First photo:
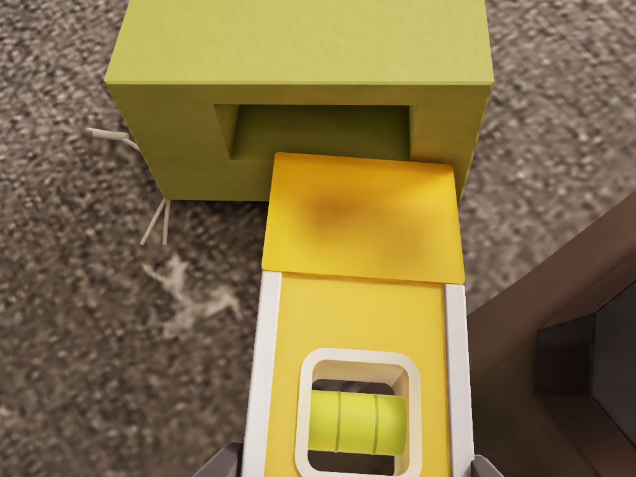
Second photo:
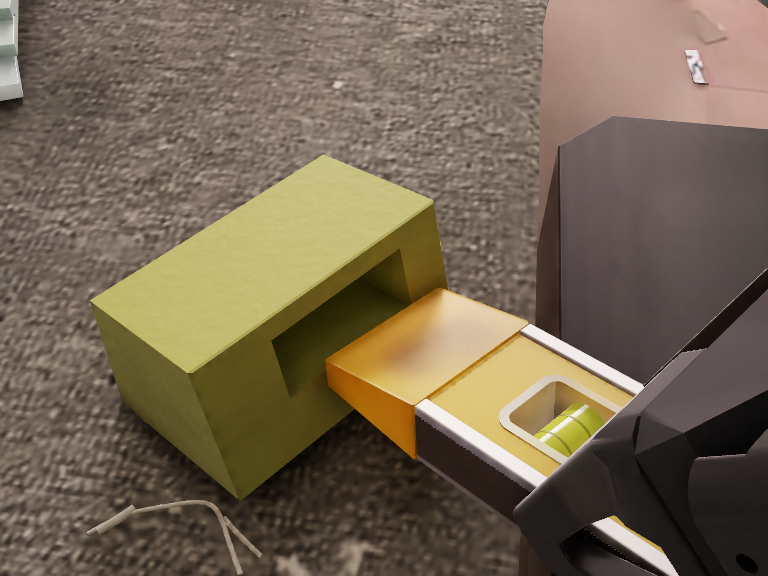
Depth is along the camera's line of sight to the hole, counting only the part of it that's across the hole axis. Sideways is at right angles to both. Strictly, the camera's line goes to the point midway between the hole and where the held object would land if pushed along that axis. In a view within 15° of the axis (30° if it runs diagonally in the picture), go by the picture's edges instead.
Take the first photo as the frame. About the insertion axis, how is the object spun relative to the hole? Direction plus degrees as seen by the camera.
CW 6°
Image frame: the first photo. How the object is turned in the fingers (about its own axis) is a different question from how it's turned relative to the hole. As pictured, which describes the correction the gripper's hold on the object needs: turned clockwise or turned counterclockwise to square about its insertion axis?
It needs to be turned counterclockwise.
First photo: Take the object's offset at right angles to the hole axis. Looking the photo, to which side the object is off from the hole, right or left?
Right
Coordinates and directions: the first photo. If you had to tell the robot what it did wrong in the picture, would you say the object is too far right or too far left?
I'd say it's too far right.
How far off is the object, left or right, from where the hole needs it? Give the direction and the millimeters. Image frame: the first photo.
10.3 mm right
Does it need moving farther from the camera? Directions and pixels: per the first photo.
No.
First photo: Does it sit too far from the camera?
Yes.
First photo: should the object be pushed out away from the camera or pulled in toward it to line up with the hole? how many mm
pulled in toward the camera, 10.0 mm
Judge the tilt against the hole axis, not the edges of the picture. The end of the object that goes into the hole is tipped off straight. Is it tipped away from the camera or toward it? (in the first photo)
toward
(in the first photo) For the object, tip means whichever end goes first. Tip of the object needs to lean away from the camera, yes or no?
Yes
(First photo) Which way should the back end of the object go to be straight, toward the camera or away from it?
Toward the camera, by 3°.
